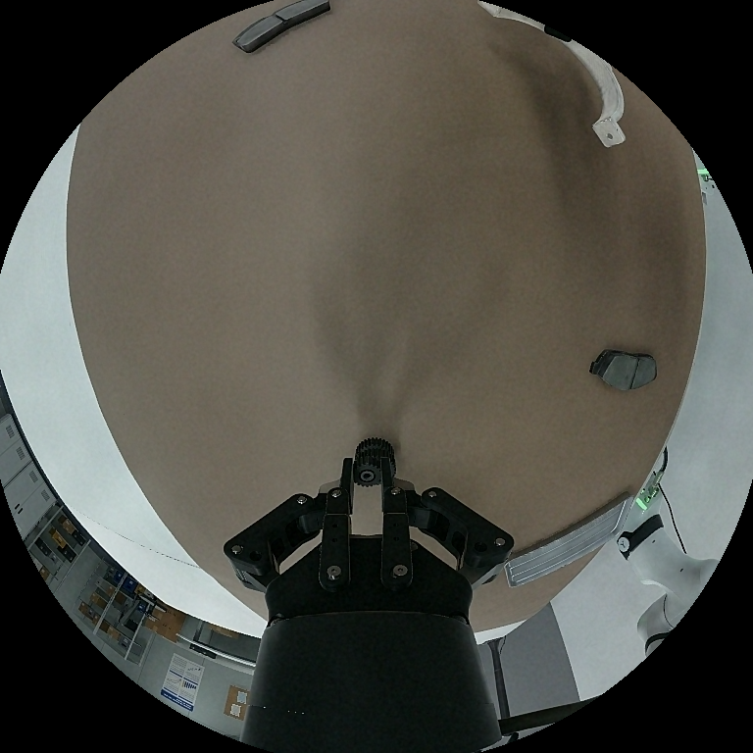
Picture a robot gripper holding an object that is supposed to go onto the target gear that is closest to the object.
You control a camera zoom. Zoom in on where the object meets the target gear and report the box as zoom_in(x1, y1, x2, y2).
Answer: zoom_in(300, 390, 420, 510)
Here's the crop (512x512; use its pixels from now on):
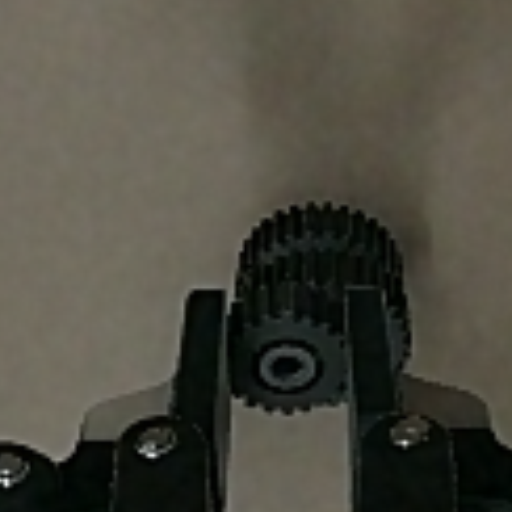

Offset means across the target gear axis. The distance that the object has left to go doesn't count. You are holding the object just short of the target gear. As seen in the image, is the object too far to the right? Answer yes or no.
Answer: No

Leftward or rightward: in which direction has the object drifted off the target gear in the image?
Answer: Leftward

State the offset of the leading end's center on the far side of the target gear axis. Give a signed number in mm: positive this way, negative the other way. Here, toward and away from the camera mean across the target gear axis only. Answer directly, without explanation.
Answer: -13

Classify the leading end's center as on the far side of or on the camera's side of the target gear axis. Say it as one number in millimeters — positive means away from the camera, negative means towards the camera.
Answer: -13
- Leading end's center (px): (285, 332)
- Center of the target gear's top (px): (322, 348)
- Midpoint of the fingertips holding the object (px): (287, 334)
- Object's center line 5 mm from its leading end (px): (286, 350)
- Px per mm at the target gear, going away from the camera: 3.9
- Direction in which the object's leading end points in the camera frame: [-0.07, -0.31, 0.95]
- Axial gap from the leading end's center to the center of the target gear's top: 10 mm
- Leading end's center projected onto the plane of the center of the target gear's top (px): (287, 294)
